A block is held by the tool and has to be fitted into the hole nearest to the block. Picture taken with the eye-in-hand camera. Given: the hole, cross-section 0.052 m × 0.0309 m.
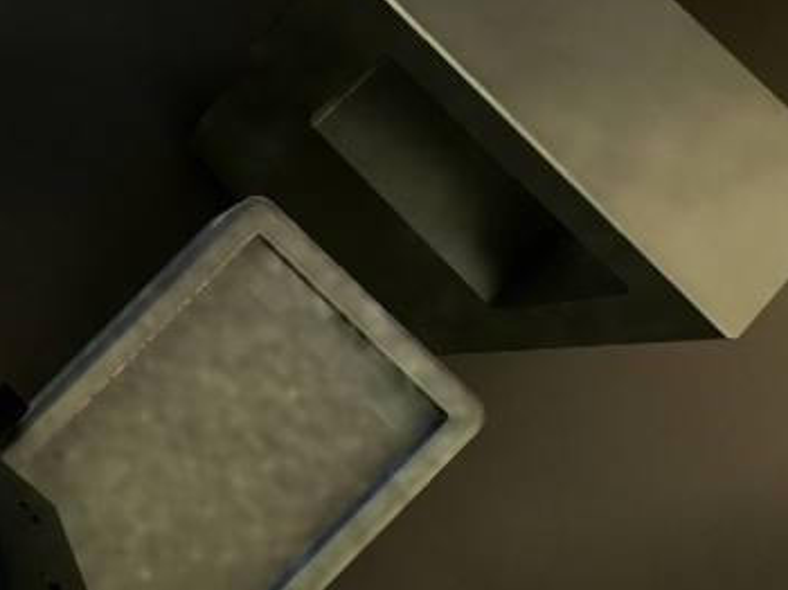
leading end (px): (342, 298)
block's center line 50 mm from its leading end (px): (138, 504)
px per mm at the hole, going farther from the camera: 3.4
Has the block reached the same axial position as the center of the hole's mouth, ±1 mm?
no
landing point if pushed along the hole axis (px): (440, 200)
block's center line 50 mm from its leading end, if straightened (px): (136, 505)
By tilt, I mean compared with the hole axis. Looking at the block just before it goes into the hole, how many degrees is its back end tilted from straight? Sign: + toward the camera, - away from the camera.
-8°
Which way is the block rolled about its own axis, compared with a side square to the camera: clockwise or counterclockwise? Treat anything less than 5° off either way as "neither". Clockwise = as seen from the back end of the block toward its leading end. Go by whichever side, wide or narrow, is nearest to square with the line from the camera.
clockwise
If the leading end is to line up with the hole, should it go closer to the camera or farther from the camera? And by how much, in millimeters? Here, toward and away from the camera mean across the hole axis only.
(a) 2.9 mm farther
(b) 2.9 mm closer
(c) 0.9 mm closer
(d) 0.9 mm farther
b
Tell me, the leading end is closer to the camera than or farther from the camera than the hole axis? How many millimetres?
farther, 2.9 mm
